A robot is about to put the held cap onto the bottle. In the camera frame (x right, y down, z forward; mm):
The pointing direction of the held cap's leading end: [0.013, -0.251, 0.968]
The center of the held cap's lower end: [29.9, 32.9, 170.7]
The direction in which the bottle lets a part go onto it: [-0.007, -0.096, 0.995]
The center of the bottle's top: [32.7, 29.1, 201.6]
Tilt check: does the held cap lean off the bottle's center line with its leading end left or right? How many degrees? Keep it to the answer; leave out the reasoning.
Right, 1°

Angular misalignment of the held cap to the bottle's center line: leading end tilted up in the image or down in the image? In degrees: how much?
Up, 9°

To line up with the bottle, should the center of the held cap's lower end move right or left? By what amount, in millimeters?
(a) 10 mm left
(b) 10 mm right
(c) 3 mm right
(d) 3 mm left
c

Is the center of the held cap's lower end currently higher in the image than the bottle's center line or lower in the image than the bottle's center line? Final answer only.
Lower
